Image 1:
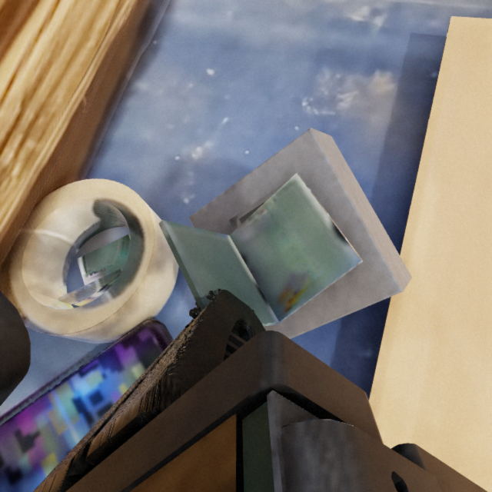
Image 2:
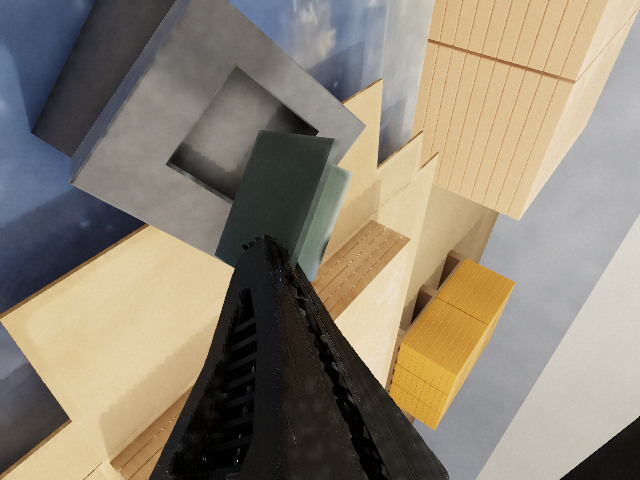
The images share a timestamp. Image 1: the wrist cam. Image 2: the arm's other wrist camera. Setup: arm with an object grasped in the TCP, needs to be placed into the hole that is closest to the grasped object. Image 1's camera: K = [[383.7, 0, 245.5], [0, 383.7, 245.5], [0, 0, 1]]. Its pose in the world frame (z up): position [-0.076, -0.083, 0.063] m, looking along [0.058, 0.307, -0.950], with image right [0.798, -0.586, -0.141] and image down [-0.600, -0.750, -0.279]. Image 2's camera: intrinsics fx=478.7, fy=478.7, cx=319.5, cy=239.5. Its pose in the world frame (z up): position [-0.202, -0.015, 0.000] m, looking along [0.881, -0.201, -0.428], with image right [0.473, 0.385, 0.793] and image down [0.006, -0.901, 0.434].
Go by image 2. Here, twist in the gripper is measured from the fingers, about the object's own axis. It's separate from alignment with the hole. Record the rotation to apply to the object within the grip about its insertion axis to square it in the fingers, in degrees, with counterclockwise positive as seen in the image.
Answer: +2°
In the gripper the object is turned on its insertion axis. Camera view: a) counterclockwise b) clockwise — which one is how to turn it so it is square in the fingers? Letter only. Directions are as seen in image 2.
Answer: a
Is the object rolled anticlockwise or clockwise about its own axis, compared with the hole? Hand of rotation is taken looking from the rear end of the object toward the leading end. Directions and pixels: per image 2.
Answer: anticlockwise
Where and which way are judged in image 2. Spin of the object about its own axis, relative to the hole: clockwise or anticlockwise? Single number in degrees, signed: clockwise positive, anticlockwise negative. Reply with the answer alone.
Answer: -11
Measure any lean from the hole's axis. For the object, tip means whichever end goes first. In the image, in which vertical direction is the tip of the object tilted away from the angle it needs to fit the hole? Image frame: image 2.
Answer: Down
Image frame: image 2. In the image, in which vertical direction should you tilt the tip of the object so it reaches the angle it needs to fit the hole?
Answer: Up
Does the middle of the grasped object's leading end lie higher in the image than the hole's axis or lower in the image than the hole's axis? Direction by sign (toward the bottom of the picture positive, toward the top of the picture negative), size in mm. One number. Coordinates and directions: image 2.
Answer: 16.3
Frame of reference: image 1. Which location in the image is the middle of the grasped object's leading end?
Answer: (288, 248)
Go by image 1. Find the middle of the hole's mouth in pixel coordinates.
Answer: (281, 238)
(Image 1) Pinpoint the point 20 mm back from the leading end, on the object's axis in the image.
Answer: (262, 242)
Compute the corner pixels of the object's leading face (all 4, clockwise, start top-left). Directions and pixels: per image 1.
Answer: (228, 239), (298, 174), (363, 261), (277, 324)
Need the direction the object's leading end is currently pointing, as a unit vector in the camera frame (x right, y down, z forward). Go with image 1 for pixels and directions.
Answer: [0.56, 0.12, 0.82]
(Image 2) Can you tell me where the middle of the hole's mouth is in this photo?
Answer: (246, 147)
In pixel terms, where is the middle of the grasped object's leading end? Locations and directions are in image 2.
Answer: (287, 210)
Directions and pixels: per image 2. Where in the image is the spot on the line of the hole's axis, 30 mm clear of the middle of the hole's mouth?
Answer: (270, 170)
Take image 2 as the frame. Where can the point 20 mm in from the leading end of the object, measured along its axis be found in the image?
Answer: (317, 222)
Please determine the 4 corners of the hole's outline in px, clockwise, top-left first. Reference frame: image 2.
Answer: (235, 62), (319, 131), (255, 218), (165, 164)
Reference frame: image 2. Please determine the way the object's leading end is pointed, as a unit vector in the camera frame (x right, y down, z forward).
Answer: [-0.57, -0.24, 0.79]
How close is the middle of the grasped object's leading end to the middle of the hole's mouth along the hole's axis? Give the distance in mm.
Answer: 30.2 mm
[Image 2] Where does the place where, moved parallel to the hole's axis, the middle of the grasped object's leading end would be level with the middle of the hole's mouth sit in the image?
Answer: (261, 183)
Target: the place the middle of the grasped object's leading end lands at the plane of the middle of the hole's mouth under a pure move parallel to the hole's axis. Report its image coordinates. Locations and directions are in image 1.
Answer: (313, 240)
